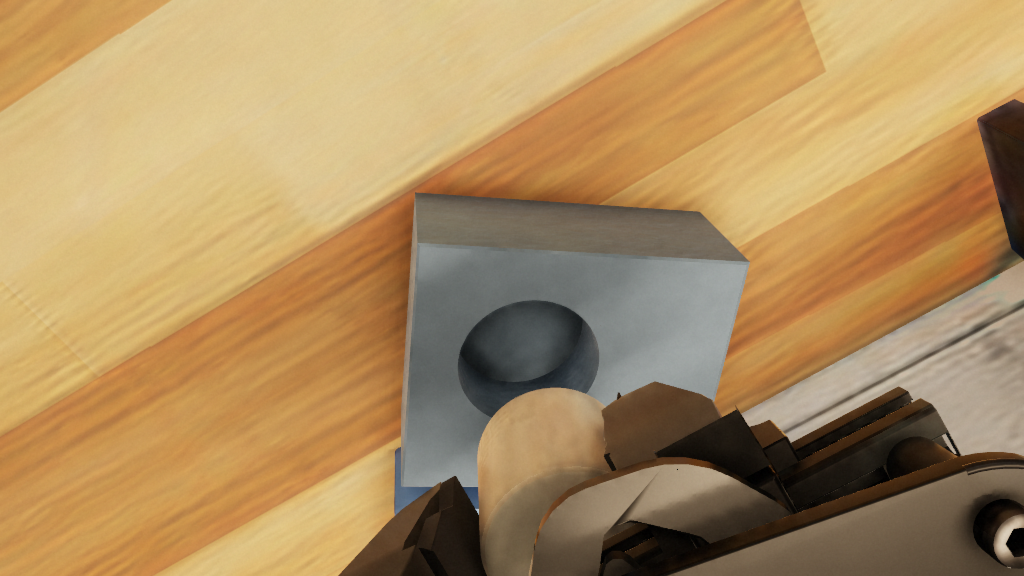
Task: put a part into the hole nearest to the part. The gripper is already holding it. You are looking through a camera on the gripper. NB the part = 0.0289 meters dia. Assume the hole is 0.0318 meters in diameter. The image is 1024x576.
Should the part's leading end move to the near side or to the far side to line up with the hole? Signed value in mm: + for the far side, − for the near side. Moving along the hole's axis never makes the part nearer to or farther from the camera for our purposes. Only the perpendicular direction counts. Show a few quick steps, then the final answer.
Leading end at (551, 453), hole at (529, 364)
Gap along the axis ≈ 26.8 mm
Pushed straight in, it lands at (531, 380)
Its miss has a component of 15.9 px to the far side
Scale that way ≈ 3.8 px/mm
Offset = 15.9 / 3.8 = 4.2 mm
Answer: -4.2
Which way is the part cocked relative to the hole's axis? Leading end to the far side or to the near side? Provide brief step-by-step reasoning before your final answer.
Leading end at (551, 453)
10 mm back along its center line: (557, 480)
If it were straight, that would be at (560, 486)
The difference has a component of 6.6 px to the near side
At about 4.29 px/mm, that's 6.6 / 4.29 = 1.5 mm
Its tail end leans asin(1.5 / 10) = 9° that way, so its leading end points to the far side
Answer: far side
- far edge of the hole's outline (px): (545, 421)
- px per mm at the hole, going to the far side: 3.8
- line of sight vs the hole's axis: 32°
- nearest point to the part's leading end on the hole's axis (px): (549, 435)
